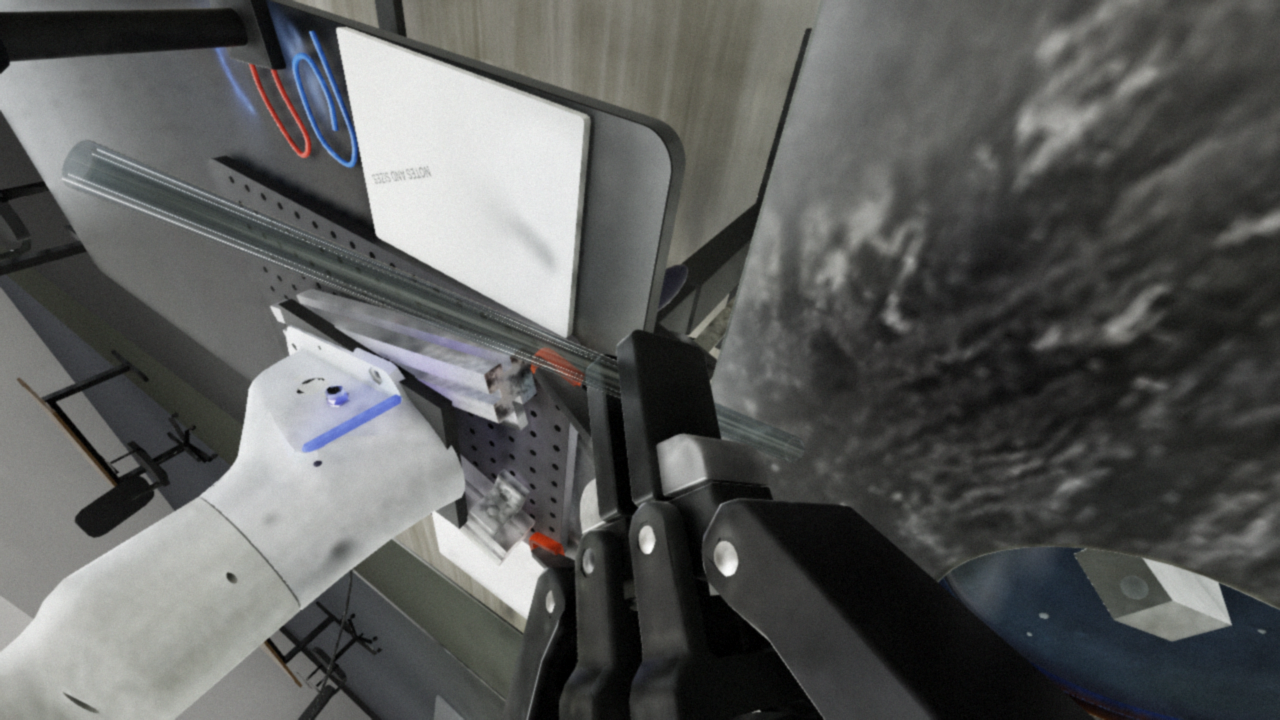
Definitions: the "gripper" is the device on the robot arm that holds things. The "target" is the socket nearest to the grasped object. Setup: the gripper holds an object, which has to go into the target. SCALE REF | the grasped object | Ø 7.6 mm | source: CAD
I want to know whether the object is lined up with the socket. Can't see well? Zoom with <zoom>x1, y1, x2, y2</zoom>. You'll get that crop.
<zoom>610, 90, 1240, 720</zoom>
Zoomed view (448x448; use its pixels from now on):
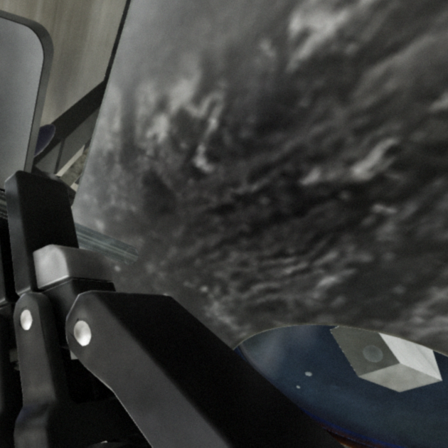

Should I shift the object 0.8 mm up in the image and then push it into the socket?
No. Swing the object's tail end 7 degrees away from the camera, pivoting on its leading end. Then make that move, and slide it straight in.
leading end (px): x=131, y=256
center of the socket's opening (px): x=372, y=353
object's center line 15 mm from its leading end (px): x=102, y=244
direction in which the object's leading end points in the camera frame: [0.82, 0.35, 0.44]
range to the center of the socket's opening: 28.4 cm
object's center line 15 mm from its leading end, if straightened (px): x=100, y=243
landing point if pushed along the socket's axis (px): x=371, y=354
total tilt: 7 degrees
